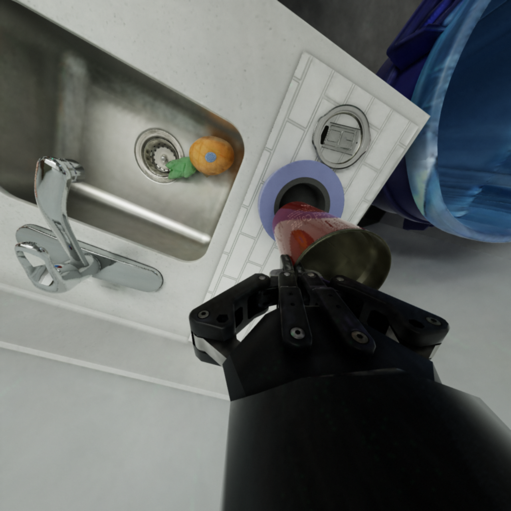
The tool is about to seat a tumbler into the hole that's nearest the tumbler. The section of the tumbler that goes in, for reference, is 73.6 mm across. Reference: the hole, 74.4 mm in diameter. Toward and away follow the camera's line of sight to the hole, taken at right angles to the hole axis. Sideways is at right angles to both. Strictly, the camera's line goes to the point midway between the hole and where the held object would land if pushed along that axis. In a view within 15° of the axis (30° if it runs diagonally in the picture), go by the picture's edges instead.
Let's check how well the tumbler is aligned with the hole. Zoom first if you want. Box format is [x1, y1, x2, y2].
[190, 130, 350, 290]
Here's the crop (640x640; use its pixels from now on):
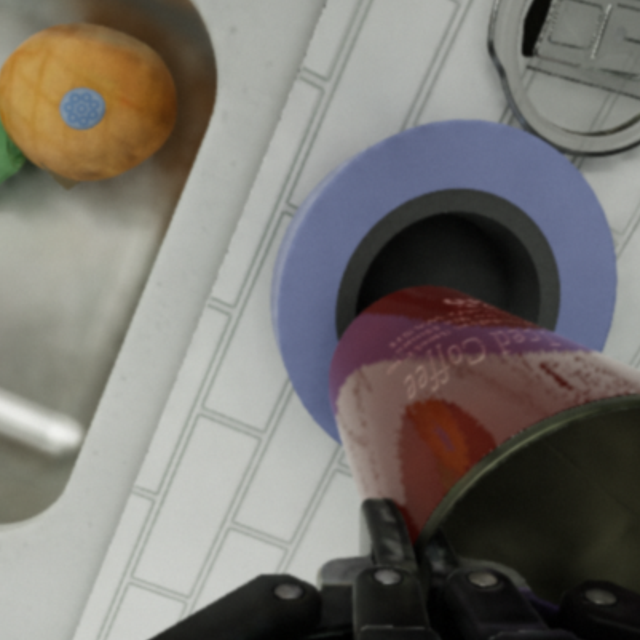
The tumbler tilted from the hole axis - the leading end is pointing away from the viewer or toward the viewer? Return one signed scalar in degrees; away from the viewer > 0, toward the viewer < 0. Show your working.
If it were straight, the tumbler would be seen about 19° from end-on
It's seen about 26° from end-on
Its rear end leans 26 - 19 = 7° away from the viewer, so its leading end points toward the viewer
So: -7
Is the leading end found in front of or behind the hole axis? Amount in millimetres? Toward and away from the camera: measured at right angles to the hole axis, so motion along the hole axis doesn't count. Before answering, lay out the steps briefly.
Leading end at (415, 376), hole at (448, 312)
Gap along the axis ≈ 16.7 mm
Pushed straight in, it lands at (405, 367)
Its miss has a component of 5.9 px toward the viewer
Scale that way ≈ 2.36 px/mm
Offset = 5.9 / 2.36 = 2.5 mm
So: in front, 2.5 mm
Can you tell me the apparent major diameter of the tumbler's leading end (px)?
186 px
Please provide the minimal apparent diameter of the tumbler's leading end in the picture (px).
161 px
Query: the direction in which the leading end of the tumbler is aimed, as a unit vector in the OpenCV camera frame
[-0.10, -0.48, 0.87]
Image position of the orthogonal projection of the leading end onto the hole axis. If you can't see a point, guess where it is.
(460, 317)
